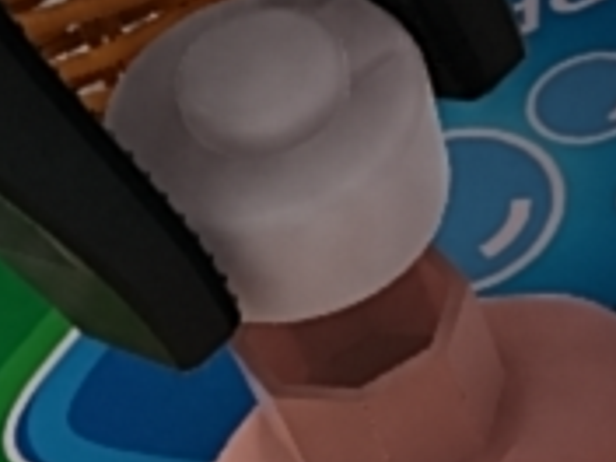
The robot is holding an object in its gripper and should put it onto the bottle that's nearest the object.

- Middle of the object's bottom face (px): (291, 204)
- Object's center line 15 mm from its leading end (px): (253, 97)
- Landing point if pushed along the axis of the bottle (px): (324, 277)
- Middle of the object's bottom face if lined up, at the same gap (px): (310, 240)
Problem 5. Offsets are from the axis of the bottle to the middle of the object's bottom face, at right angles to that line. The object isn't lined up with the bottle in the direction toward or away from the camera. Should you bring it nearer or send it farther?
Nearer
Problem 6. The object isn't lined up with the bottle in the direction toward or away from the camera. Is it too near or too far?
Too far
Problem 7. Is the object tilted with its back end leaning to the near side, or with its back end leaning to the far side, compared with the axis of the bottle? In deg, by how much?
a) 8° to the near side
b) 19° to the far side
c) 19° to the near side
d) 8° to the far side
a
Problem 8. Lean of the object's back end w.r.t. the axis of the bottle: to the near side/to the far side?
Near side
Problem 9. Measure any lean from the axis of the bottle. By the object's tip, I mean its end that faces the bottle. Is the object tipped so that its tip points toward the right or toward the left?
Its tip points toward the left.
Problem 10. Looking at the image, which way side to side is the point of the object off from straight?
Left
